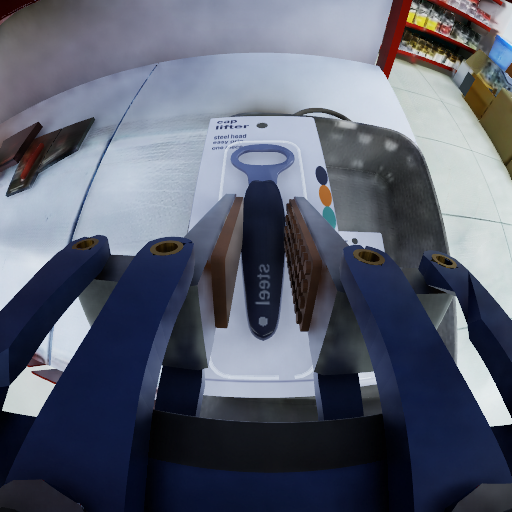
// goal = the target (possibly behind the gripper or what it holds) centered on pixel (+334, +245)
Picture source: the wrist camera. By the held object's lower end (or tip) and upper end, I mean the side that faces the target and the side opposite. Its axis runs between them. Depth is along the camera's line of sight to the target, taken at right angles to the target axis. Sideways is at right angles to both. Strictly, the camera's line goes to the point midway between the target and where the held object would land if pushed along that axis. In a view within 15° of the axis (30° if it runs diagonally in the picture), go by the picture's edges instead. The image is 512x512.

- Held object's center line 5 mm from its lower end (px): (262, 207)
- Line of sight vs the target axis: 27 degrees
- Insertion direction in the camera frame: [0.04, 0.34, 0.94]
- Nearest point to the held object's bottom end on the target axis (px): (367, 192)
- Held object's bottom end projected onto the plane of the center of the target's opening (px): (263, 262)
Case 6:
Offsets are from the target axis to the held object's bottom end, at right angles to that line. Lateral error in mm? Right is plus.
-46 mm
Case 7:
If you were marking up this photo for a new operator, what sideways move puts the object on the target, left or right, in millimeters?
Right, 46 mm
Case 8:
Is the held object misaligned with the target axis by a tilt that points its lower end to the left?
No
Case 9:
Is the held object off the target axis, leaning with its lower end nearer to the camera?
Yes
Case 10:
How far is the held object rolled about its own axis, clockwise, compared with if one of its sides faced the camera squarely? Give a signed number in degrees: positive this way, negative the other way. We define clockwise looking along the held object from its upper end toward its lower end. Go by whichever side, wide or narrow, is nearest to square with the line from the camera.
0
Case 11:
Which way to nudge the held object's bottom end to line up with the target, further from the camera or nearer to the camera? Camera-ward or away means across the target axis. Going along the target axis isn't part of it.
Further
